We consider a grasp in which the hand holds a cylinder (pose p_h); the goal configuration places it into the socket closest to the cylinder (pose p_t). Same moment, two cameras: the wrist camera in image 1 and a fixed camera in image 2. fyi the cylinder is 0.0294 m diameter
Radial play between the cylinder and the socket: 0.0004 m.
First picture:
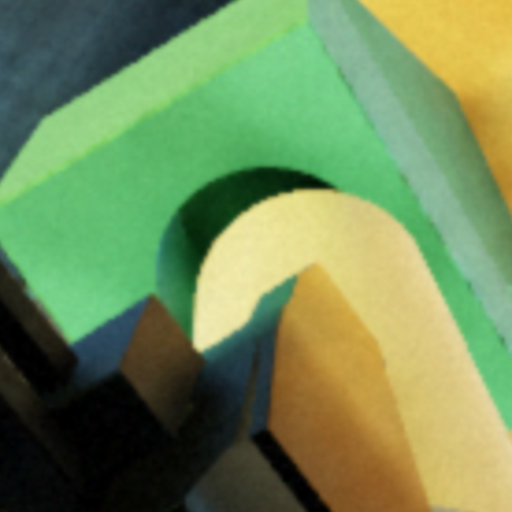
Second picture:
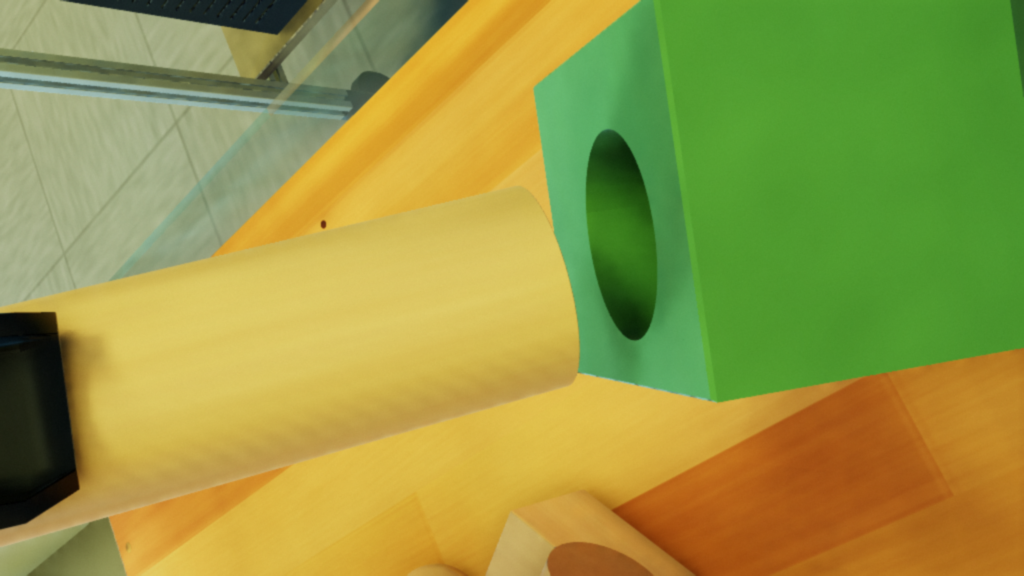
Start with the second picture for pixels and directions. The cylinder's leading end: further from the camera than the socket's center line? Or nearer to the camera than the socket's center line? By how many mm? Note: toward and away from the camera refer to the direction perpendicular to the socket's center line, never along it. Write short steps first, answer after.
The second picture: leading end at [540, 286], socket at [618, 235]
The first picture: leading end at [313, 305], socket at [269, 277]
Let g be the gap along the axis, d the offset away from the second picture's camera, and s the offset downward in the second picture
s ≈ 5.5 mm
In the second picture it looks 12.0 mm out along the axis: 0.95 g + 0.31 d - 0.01 s = 12.0
In the first picture it looks 2.9 mm out along the axis: 0.36 g + 0.75 d - 0.56 s = 2.9
Solving: g = 12.0 mm, d = 2.2 mm
=> Further, 2.2 mm
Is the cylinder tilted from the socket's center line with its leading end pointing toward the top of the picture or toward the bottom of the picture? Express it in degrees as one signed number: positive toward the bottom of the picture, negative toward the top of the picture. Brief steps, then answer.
Leading end at [540, 286]
50 mm back along its center line: [186, 378]
If it were straight, that would be at [179, 340]
The difference has a component of 37.7 px toward the bottom of the picture
At about 7.54 px/mm, that's 37.7 / 7.54 = 5.0 mm
Its tail end leans asin(5.0 / 50) = 6° that way, so its leading end points toward the top of the picture
=> -6
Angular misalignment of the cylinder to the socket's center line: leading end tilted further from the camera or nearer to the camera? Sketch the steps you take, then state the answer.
If it were straight, the cylinder would be seen about 76° from end-on
It's seen about 74° from end-on
Its tail end leans 76 - 74 = 2° nearer to the camera, so its leading end points further from the camera
=> Further
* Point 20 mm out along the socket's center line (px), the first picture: [263, 337]
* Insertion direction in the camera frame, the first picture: [0.06, -0.37, 0.93]
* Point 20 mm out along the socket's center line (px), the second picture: [482, 255]
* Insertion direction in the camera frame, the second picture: [0.97, -0.14, 0.21]
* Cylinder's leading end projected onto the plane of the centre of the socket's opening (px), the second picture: [619, 274]
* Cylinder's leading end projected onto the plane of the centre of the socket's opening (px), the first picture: [314, 271]
